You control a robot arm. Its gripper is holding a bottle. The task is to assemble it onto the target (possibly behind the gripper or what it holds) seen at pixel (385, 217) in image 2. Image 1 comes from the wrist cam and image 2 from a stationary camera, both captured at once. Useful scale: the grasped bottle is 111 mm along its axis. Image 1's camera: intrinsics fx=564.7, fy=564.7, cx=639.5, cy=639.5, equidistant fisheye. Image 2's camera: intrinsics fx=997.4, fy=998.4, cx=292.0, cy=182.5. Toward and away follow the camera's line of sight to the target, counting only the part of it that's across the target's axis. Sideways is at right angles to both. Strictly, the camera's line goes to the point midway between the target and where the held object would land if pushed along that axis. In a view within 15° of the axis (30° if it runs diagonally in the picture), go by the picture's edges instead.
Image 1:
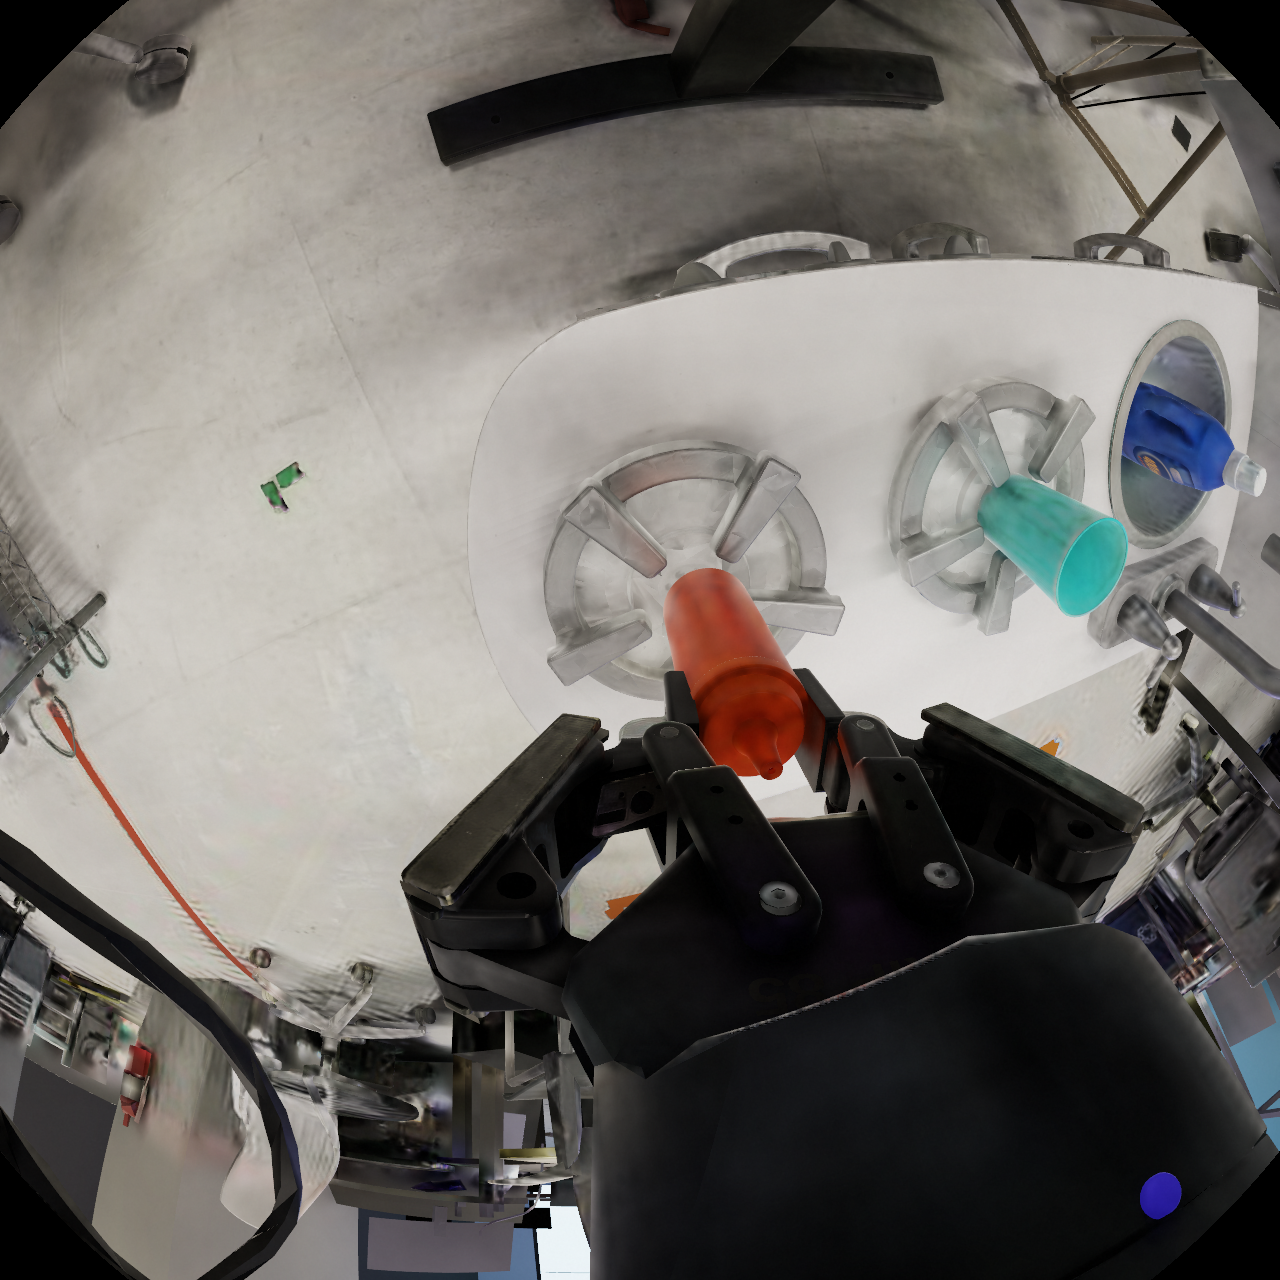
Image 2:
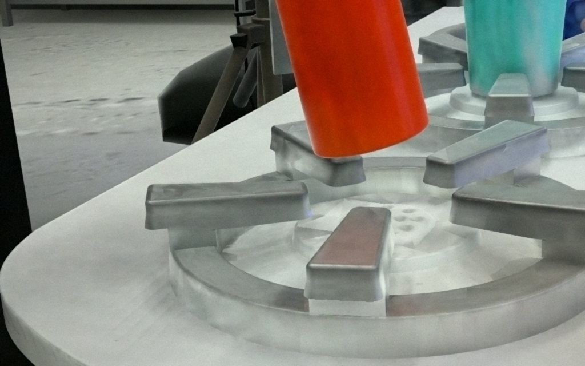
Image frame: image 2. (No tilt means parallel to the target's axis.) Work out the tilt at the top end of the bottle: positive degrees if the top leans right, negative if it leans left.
-12.5°
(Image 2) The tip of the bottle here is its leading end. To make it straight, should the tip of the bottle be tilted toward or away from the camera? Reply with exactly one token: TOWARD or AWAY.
AWAY
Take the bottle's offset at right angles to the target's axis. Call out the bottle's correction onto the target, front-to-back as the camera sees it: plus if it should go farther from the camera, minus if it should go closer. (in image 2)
-3.7 mm
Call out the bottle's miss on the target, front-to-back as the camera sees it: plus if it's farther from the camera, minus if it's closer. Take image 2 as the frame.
+3.7 mm
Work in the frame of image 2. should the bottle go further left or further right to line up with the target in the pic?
further right
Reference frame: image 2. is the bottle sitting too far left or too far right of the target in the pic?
too far left
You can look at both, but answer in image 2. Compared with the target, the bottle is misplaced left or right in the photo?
Left
